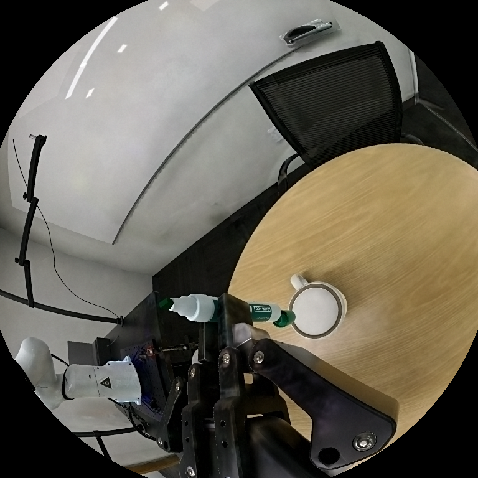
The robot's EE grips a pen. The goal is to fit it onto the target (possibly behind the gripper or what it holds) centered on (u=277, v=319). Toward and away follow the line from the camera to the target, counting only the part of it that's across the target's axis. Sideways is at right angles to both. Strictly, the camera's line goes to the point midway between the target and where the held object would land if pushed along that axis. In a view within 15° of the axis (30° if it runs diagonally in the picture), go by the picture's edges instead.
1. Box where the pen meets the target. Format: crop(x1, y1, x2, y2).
crop(230, 270, 330, 370)
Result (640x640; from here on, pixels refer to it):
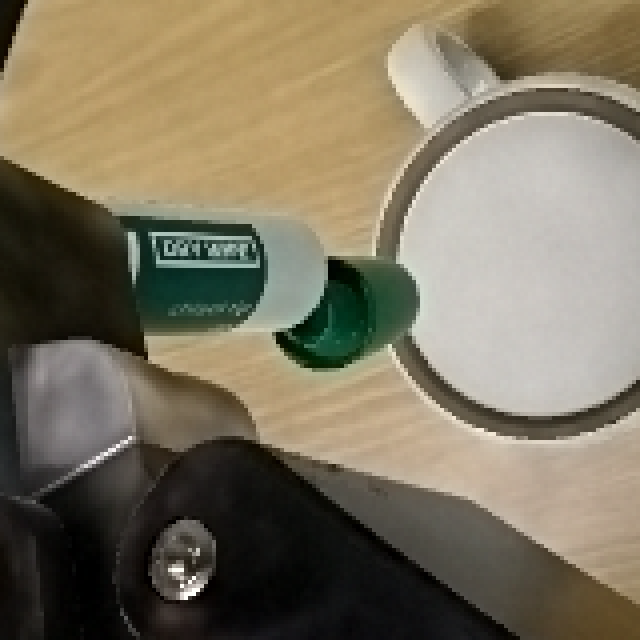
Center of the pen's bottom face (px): [275, 271]
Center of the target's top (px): [306, 317]
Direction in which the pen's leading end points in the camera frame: [0.65, 0.34, 0.68]
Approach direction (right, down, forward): [0.63, 0.28, 0.72]
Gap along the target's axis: 0.0051 m
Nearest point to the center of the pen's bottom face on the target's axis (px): [290, 321]
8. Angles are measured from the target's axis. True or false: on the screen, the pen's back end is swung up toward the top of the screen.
True
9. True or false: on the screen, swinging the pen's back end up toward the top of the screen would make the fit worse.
True
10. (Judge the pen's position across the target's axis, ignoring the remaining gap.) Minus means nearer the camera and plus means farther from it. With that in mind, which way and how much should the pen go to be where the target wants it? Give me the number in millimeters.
-1.4 mm
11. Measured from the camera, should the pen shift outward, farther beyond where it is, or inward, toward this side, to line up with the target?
Inward
